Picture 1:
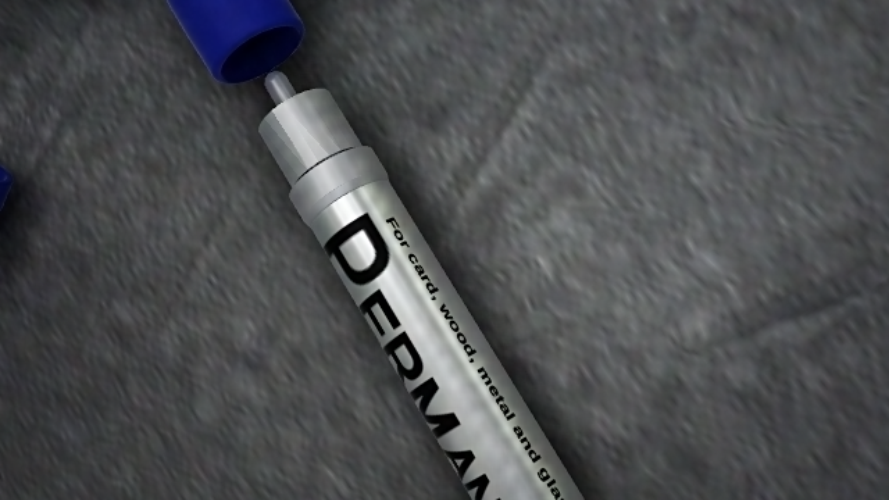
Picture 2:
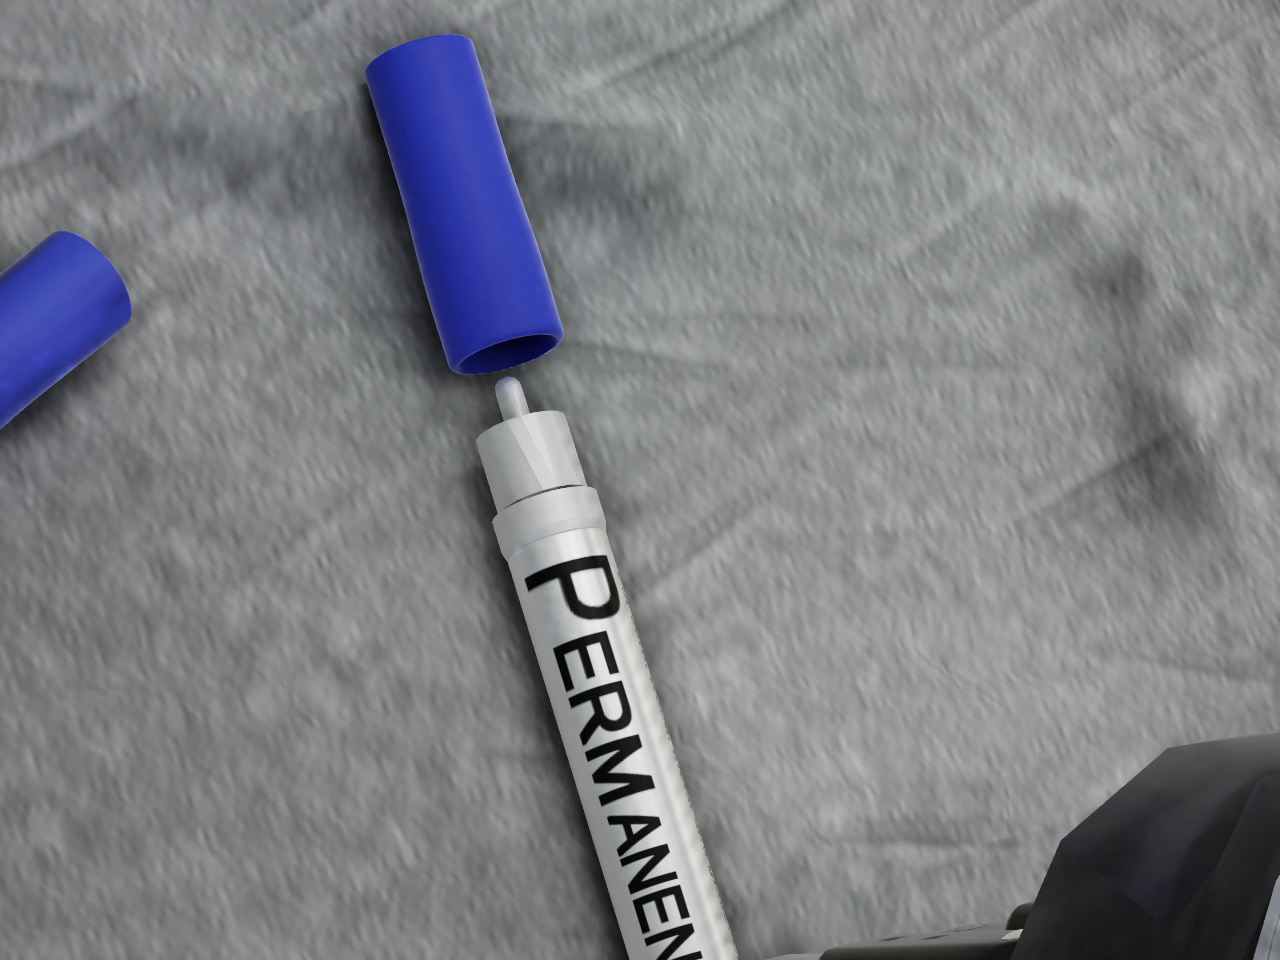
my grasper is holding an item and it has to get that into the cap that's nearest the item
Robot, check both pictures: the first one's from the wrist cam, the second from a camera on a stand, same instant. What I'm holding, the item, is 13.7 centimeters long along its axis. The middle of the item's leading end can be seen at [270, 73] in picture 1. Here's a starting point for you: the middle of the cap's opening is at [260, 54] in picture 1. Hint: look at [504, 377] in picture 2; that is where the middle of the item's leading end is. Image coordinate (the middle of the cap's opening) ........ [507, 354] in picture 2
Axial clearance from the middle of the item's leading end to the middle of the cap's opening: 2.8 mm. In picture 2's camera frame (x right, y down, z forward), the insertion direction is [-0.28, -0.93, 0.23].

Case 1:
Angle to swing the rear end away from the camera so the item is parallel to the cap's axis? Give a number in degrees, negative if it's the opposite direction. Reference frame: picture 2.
1
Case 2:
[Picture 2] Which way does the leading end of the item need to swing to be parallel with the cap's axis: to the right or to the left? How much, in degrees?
0 deg
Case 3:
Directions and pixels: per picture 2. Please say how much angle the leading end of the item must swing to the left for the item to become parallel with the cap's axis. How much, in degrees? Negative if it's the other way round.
0
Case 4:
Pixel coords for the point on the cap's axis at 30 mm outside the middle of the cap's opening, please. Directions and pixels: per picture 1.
[358, 212]
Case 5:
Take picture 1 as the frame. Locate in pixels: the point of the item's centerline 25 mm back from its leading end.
[349, 203]
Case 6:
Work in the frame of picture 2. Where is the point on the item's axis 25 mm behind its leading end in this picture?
[556, 544]
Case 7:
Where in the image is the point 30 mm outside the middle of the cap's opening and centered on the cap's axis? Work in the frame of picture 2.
[568, 556]
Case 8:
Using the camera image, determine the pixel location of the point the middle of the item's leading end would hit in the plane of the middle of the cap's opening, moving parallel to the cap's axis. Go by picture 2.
[499, 358]
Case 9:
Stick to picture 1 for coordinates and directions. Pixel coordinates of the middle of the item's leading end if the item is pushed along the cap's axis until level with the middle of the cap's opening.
[261, 58]
